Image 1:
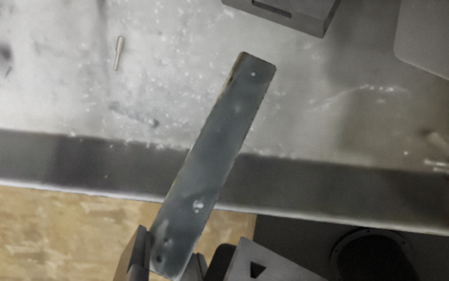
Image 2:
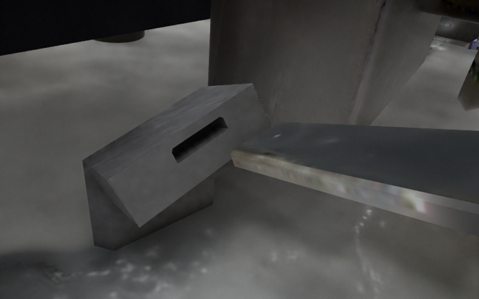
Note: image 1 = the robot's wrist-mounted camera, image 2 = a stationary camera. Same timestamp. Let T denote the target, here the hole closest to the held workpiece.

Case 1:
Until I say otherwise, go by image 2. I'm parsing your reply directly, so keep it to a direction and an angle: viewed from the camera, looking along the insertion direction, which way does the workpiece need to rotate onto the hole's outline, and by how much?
counterclockwise 7°
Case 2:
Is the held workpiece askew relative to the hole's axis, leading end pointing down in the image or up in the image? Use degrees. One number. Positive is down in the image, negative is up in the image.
+1
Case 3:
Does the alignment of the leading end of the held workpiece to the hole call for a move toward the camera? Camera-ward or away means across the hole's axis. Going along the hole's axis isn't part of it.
Yes
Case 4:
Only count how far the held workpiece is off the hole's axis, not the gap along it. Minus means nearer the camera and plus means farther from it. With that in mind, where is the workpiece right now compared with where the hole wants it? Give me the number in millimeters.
+6 mm
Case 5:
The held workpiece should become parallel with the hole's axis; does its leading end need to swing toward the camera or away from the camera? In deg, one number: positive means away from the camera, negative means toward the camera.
0
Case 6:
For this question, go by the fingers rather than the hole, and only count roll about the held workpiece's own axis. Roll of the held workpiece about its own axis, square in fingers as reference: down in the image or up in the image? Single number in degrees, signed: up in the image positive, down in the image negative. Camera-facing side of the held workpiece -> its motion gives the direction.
-24
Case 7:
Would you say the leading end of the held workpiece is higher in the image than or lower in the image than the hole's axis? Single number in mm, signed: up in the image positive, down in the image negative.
+2
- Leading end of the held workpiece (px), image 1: [259, 58]
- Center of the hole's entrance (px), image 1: [271, 9]
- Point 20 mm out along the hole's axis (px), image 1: [256, 40]
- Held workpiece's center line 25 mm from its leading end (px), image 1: [240, 98]
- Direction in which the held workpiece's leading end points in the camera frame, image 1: [0.43, -0.90, 0.07]
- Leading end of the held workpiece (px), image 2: [256, 142]
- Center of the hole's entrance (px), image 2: [200, 138]
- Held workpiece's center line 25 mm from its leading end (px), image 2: [311, 150]
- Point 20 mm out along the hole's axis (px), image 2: [226, 144]
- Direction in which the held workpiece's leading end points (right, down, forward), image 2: [-0.54, -0.10, 0.84]
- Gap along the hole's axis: 29 mm
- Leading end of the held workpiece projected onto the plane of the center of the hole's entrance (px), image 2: [214, 135]
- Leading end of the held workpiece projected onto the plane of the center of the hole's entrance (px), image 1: [280, 14]
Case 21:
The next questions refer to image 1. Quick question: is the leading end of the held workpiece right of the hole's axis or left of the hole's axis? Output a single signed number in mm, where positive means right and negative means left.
+6
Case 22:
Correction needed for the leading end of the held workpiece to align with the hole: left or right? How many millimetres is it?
6 mm left
